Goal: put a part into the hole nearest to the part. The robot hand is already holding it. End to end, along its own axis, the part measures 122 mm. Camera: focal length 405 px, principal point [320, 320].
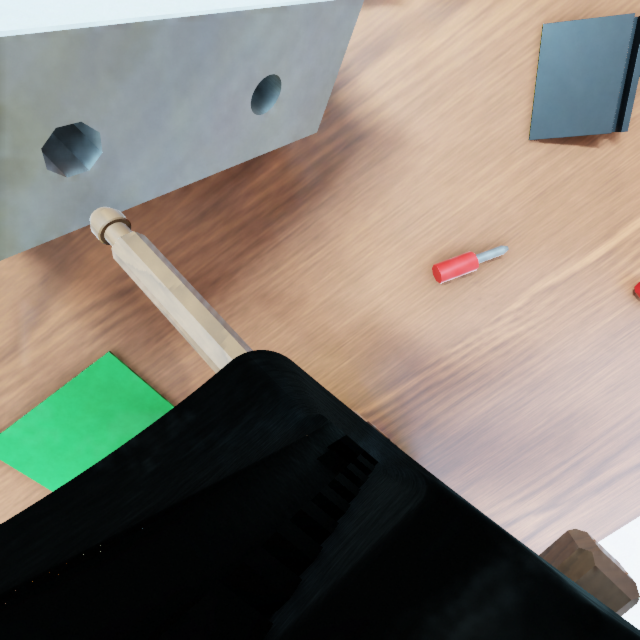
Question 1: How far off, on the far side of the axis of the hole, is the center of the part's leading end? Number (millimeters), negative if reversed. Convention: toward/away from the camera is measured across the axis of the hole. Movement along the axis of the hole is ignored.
2.9
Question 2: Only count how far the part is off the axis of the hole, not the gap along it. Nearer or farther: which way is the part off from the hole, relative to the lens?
Farther
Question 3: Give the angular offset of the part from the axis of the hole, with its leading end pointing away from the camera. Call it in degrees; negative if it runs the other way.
6
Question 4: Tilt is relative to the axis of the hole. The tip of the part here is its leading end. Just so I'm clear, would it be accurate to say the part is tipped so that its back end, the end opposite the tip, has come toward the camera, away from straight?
Yes
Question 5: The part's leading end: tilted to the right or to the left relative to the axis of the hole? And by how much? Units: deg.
right, 1°
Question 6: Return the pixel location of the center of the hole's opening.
[73, 150]
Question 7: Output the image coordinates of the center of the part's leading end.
[101, 216]
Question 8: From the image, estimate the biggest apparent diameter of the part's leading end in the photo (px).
31 px
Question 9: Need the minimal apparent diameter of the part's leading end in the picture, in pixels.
23 px
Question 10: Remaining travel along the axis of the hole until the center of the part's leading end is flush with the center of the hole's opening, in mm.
15.8 mm
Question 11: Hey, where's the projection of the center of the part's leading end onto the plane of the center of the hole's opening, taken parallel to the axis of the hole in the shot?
[60, 174]
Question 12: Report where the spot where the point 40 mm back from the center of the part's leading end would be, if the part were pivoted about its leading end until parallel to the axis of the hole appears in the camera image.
[215, 332]
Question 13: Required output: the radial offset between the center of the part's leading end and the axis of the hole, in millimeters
6.8 mm
